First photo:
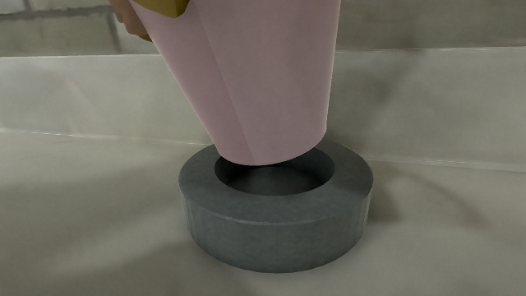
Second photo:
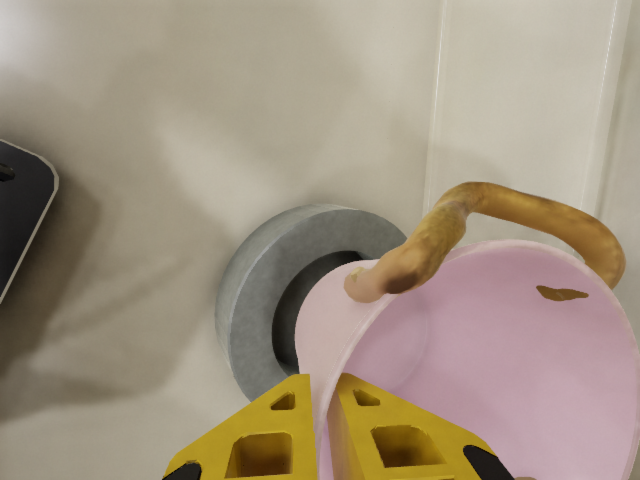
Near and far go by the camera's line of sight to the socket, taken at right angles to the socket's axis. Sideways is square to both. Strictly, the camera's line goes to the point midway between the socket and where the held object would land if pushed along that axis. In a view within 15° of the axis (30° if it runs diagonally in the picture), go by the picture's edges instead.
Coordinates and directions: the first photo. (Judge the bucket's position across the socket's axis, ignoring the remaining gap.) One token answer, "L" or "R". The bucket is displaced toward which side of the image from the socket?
L

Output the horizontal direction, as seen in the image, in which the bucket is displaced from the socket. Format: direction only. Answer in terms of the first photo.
left

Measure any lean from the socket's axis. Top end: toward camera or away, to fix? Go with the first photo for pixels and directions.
away

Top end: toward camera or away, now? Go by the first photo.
toward

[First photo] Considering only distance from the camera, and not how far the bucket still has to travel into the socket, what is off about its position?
It is too far from the camera

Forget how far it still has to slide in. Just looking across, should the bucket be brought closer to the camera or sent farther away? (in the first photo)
closer

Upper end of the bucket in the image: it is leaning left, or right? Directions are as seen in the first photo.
left

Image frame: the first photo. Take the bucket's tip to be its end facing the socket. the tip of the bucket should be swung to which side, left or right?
left

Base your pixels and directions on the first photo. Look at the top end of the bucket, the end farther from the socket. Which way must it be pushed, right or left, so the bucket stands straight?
Right
